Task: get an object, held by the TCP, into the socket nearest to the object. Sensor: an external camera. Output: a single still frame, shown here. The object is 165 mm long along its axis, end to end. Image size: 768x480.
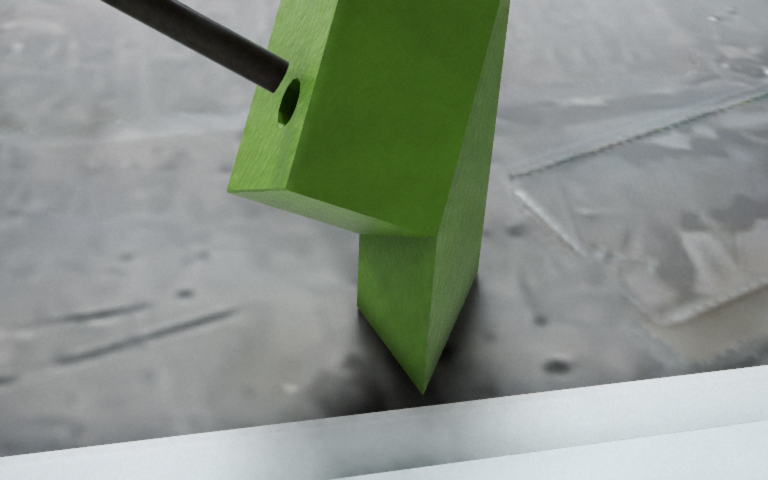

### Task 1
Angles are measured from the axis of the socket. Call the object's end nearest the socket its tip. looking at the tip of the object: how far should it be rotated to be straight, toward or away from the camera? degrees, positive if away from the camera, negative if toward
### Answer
+9°

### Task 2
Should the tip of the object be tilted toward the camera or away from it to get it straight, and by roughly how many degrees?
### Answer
Away from the camera, 9°

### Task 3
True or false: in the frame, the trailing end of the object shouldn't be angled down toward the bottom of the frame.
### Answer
False

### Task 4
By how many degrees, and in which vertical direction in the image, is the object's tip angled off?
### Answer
9° down

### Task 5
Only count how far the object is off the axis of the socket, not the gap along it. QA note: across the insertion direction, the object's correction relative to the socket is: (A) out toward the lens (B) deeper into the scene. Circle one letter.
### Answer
B

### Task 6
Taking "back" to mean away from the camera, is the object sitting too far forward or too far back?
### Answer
too far forward

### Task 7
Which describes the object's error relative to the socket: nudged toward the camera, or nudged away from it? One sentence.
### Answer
It's nudged toward the camera.

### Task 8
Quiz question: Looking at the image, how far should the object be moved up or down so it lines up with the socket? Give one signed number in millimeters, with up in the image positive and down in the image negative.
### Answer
-4.1 mm

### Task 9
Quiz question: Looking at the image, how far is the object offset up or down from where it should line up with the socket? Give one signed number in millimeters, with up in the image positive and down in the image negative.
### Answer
+4.1 mm
